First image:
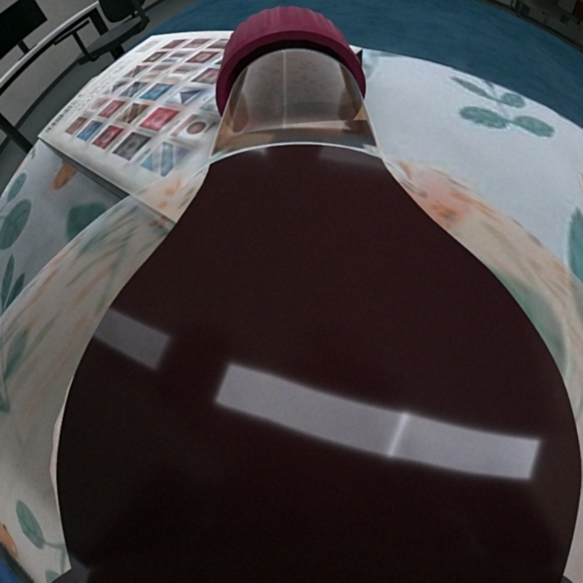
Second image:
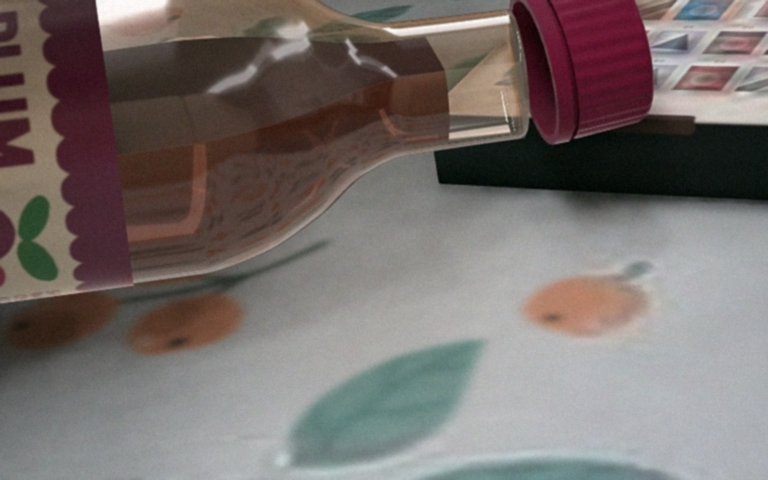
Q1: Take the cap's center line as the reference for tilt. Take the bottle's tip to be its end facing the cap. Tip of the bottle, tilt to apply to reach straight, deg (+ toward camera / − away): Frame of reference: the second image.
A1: -2°

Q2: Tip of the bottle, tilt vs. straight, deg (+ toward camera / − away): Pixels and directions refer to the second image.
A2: 2°

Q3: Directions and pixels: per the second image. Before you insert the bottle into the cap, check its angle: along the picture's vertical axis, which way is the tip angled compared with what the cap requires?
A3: Down

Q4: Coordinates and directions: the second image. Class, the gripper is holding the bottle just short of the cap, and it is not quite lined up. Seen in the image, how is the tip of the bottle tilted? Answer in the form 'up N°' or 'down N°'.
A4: down 7°

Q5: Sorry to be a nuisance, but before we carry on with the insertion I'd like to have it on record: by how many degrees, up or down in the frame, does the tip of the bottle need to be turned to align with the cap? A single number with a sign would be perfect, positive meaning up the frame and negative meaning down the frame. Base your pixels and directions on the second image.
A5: +7°
